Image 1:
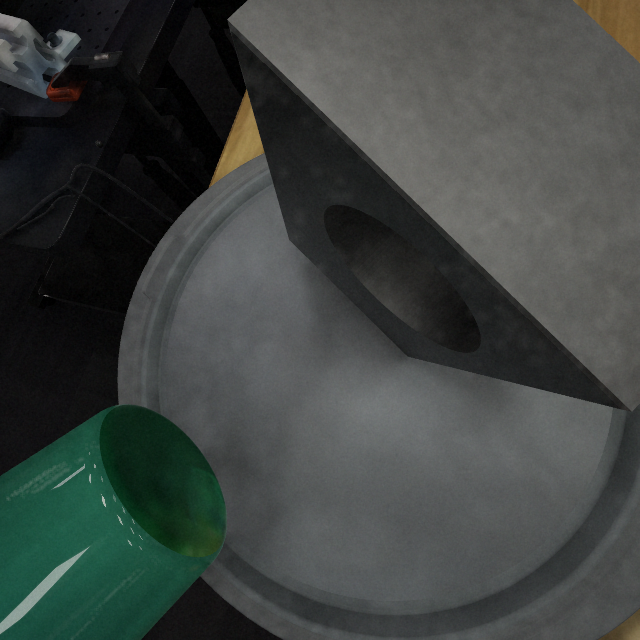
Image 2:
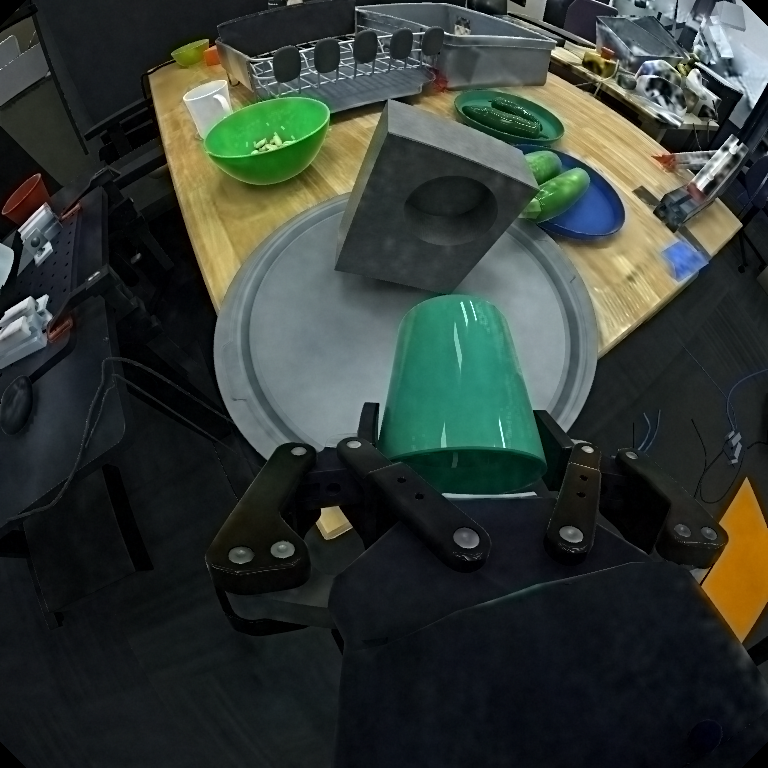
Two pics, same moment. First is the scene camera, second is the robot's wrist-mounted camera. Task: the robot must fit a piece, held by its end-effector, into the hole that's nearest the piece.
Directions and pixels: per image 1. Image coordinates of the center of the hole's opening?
(392,283)

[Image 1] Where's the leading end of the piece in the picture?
(175,469)

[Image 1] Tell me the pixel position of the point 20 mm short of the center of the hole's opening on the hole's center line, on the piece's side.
(351,326)

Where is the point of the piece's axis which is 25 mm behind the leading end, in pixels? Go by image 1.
(109,523)

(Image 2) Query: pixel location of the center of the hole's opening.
(450,213)

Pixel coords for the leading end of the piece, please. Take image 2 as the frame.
(454,328)

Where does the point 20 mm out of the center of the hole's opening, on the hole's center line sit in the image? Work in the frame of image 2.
(454,233)

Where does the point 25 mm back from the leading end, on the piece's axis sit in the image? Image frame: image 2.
(456,367)

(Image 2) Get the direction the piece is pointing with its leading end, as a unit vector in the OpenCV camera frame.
[0.07, -0.87, 0.49]

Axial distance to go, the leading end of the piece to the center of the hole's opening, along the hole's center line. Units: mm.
94 mm

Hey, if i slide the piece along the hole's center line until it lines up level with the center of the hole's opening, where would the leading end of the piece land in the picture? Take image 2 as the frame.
(439,211)

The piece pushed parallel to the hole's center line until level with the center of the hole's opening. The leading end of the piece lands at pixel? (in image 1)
(375,267)

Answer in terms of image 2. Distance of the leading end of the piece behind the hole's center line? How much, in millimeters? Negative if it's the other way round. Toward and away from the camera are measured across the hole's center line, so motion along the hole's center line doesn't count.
-4

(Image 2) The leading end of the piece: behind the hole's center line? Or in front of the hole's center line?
in front

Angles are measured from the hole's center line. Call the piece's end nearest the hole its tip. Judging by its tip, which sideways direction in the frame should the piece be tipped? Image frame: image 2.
Left

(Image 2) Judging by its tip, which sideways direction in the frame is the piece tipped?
Right

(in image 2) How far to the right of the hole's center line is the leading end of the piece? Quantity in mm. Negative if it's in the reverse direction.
-7

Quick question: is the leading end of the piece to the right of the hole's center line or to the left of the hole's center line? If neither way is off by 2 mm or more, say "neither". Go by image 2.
left

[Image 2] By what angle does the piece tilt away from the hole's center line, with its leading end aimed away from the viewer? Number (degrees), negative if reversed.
8.3

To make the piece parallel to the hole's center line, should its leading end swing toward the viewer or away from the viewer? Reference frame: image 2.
toward
